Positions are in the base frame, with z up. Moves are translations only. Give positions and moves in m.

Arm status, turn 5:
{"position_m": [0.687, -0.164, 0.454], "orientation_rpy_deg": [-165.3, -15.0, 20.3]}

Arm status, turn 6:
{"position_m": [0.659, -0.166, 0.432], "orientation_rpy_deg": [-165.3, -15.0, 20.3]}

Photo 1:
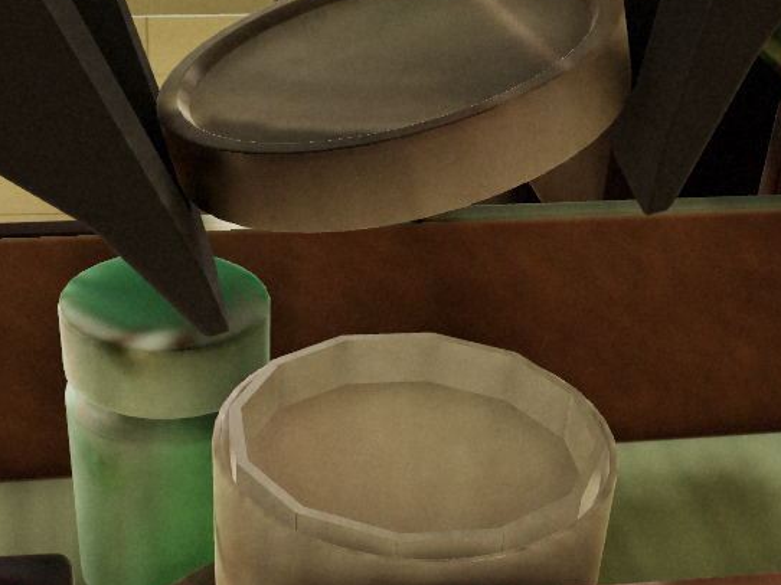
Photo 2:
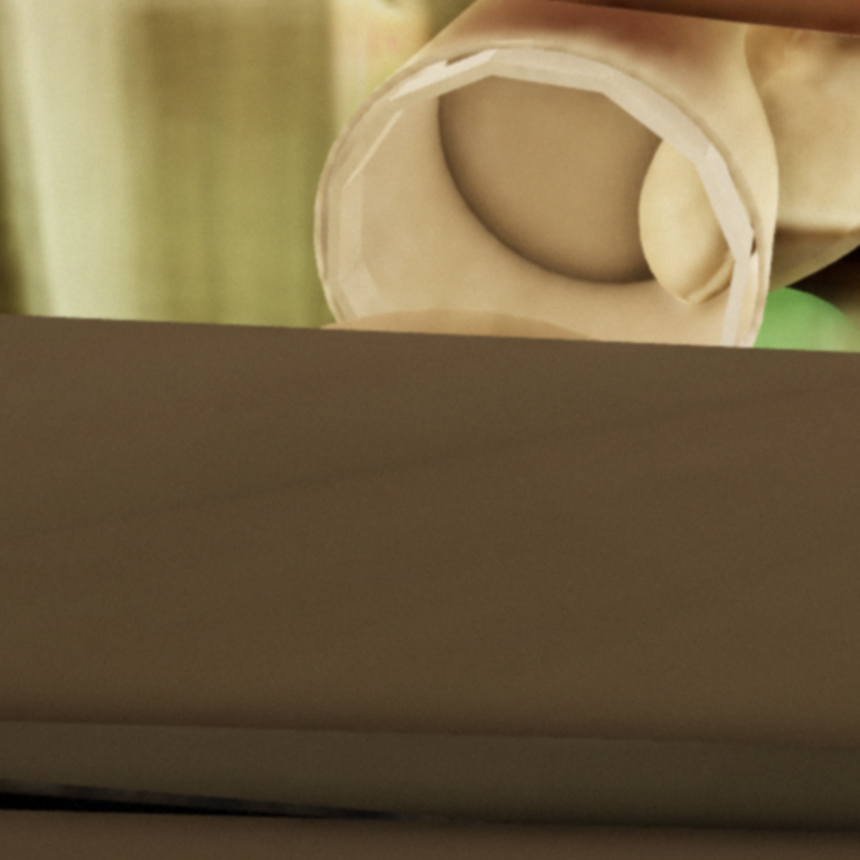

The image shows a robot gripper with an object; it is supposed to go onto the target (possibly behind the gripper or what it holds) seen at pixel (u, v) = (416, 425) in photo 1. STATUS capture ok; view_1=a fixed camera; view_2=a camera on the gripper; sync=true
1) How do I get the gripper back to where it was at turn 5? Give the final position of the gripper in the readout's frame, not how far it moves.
[0.687, -0.164, 0.454]

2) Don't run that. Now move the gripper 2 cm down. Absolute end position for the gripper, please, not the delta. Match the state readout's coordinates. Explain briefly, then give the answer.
Now at [0.659, -0.166, 0.432]
Move by [0.000, 0.000, -0.020]
x: 0.659 + 0.000 = 0.659
y: -0.166 + 0.000 = -0.166
z: 0.432 - 0.020 = 0.412
Final answer: [0.659, -0.166, 0.412]

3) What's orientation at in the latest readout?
[-165.3, -15.0, 20.3]

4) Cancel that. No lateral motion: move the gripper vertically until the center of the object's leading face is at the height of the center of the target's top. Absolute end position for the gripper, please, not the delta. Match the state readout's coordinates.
[0.659, -0.166, 0.397]
